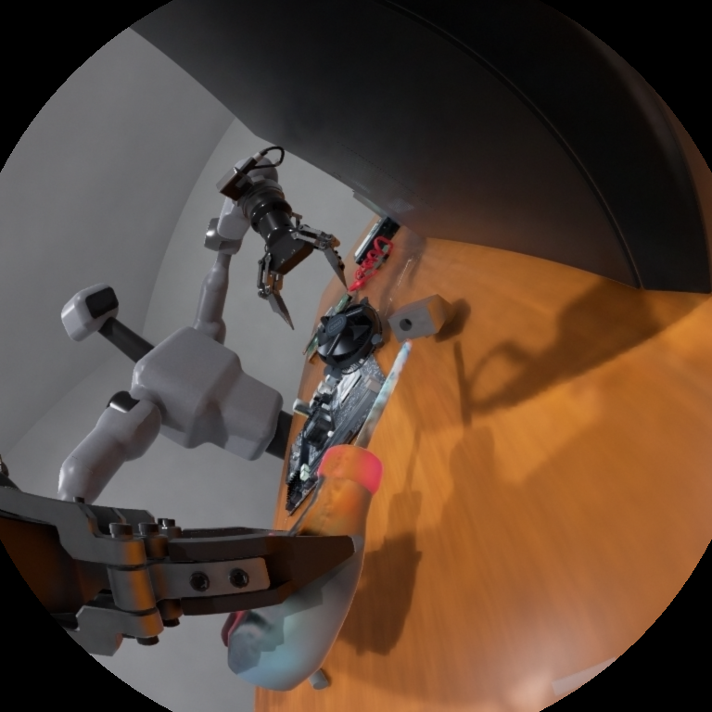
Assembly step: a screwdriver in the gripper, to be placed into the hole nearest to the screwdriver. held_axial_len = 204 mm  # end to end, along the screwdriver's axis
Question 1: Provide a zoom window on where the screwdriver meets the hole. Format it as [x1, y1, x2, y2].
[370, 290, 470, 390]
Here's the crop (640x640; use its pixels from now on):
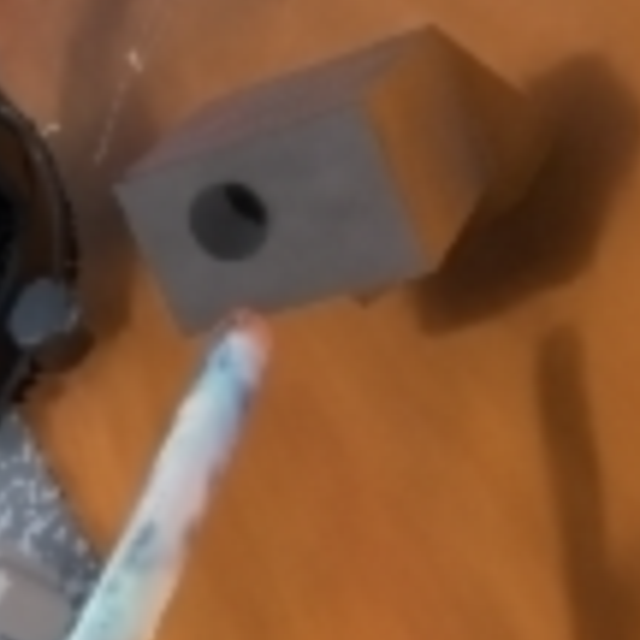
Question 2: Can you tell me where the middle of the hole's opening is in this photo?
(228, 221)
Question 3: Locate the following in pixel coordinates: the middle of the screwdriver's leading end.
(246, 329)
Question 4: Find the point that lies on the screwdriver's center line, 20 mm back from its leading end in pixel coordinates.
(210, 442)
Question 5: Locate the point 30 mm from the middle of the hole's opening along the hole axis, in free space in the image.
(132, 324)
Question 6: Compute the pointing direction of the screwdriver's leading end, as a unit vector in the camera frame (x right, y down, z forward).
[0.32, -0.60, 0.73]
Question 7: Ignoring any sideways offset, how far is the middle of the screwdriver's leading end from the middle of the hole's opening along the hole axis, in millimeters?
18.6 mm
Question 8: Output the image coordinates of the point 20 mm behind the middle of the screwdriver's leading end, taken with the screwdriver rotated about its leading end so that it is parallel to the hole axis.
(180, 410)
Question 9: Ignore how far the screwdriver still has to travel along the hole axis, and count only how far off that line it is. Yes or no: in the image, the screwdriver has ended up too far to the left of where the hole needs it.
No
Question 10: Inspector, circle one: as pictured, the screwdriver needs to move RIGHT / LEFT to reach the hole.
Left
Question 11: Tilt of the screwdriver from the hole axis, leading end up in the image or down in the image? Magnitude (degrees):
8° up
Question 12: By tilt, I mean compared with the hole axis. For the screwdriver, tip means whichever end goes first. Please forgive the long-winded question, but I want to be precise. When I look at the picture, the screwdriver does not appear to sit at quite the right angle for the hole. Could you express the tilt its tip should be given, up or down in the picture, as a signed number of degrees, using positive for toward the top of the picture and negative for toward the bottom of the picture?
-8°
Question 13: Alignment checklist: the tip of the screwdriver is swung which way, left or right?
left
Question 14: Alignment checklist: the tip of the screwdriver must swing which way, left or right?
right
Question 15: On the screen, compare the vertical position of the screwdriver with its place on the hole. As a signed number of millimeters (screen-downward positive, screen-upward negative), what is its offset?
+3.5 mm
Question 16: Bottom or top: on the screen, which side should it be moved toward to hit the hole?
top
